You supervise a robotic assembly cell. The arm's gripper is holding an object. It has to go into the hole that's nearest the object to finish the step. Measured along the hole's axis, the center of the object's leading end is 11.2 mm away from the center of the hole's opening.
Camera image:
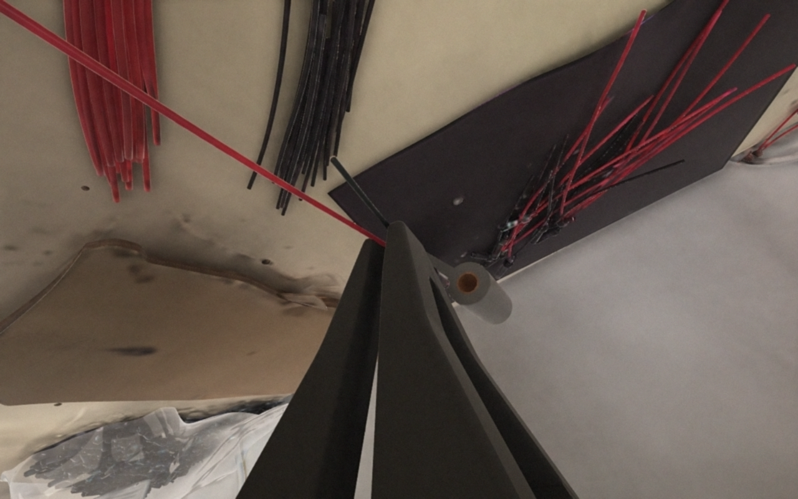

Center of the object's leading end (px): (445, 284)

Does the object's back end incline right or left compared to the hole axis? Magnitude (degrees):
1.2° left

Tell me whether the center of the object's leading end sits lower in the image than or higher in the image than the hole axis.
Lower

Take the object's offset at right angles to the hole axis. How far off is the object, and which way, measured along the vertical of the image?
3 mm toward the bottom
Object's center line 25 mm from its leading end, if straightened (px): (414, 261)
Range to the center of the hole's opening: 13.2 cm

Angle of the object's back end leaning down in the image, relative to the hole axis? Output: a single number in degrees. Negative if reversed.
1.1
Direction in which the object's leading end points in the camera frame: [0.49, 0.34, 0.80]
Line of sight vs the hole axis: 24.1°
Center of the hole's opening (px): (467, 282)
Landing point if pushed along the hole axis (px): (456, 292)
